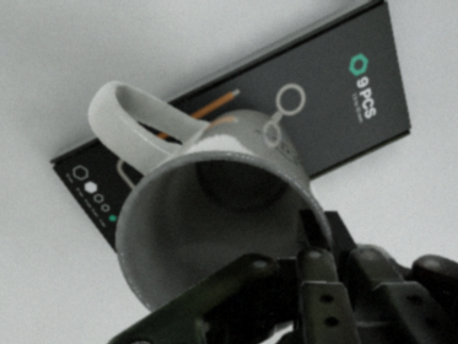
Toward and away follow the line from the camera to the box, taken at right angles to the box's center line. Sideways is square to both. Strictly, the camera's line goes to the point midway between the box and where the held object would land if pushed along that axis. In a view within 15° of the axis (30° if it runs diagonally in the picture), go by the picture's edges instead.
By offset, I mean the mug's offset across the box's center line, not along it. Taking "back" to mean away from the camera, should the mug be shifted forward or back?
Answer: forward
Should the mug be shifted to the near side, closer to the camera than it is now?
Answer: Yes
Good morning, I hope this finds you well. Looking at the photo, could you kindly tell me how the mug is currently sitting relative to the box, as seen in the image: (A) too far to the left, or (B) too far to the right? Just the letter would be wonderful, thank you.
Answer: A
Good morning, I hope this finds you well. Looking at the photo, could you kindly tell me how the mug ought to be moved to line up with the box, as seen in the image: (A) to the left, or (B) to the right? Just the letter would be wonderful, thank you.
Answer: B
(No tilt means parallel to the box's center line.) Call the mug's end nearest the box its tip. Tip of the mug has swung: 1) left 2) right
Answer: 2
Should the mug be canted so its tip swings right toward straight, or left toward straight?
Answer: Left
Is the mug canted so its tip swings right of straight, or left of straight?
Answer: Right
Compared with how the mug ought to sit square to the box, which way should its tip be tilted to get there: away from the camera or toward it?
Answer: Toward it
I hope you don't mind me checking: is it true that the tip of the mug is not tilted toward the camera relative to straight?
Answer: Yes
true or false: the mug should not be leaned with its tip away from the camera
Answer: true
